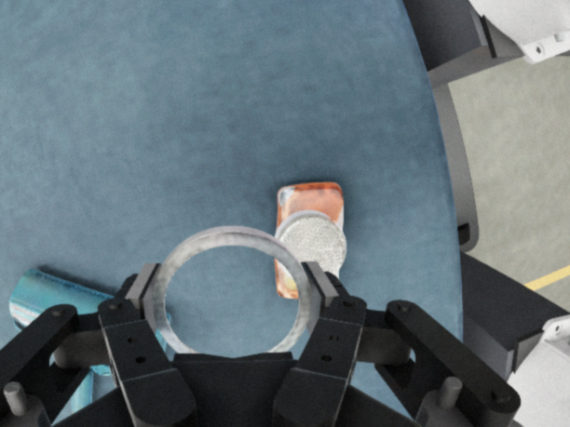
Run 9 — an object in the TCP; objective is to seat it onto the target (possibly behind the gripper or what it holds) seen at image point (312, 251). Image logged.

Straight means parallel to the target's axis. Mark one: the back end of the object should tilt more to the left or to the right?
left

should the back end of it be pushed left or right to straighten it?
left

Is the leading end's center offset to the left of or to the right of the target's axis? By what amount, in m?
0.052 m left

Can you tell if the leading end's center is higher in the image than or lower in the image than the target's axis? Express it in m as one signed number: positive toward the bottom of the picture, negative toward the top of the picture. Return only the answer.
-0.016

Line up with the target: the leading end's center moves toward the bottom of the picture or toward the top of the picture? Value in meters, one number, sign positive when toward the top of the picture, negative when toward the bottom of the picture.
-0.016

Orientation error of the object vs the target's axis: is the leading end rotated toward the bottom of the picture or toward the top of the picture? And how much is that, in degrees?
5.1 degrees up

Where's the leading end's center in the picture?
(231, 299)

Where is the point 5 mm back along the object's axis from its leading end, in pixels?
(231, 305)

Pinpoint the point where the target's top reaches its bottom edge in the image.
(309, 284)

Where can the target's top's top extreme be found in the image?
(314, 216)

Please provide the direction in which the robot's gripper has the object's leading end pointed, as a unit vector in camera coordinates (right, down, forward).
[0.02, -0.29, 0.96]

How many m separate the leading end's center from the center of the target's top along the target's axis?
Can't tell exactly at this size: about 0.136 to 0.165 m. A closer look would help.

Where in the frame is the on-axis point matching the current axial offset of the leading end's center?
(354, 335)

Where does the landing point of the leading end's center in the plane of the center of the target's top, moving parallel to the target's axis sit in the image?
(246, 230)

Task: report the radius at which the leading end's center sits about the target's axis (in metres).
0.055
